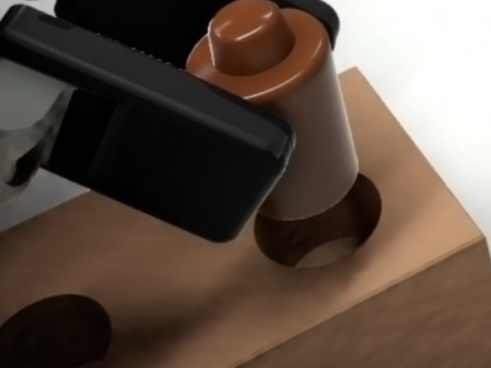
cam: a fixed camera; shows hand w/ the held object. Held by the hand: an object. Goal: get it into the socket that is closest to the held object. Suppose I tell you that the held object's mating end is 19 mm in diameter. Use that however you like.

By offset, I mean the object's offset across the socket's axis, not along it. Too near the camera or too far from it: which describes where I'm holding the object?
Too near the camera.

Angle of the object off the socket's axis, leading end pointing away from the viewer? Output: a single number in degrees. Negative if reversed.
-1.4
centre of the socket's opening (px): (317, 215)
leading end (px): (302, 177)
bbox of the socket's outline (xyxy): [254, 167, 381, 267]
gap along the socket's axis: 16 mm
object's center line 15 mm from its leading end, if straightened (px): (274, 103)
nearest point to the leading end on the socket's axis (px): (291, 146)
